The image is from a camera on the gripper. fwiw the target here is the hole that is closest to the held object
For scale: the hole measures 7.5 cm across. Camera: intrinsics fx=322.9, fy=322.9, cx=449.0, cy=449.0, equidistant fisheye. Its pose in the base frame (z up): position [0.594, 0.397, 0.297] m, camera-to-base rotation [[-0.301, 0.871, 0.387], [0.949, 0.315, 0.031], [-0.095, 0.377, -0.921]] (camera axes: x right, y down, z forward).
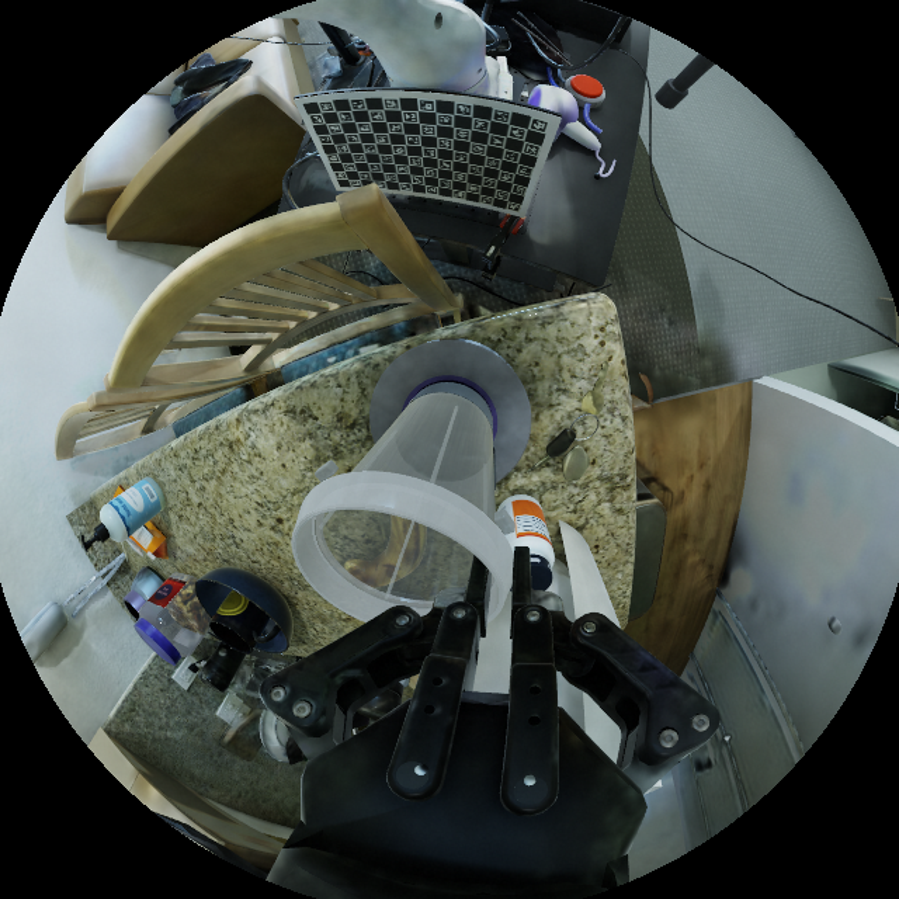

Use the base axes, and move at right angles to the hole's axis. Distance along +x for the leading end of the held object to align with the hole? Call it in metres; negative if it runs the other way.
+0.0044
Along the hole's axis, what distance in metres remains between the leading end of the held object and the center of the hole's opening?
Hard to tell from this far: probably 0.0040 to 0.0330 m. A closer look would help.
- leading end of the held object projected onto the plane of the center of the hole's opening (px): (450, 419)
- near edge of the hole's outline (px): (461, 382)
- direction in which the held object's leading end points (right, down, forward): [0.16, -0.52, 0.84]
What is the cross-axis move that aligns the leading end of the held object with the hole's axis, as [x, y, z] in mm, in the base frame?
[4.4, -0.4, 0.0]
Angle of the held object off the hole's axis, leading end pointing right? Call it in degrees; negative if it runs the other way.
+0.8
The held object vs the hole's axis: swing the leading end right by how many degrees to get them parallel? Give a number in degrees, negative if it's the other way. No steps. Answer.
-0.8
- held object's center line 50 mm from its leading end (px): (438, 454)
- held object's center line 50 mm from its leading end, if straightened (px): (442, 444)
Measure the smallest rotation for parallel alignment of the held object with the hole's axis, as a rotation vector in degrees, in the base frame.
[-1, -10, 0]
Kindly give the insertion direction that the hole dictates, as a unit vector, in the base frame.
[0.00, 0.00, -1.00]
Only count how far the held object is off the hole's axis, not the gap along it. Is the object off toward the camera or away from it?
toward
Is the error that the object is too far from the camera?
No
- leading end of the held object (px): (449, 422)
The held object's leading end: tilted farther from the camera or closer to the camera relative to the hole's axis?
closer
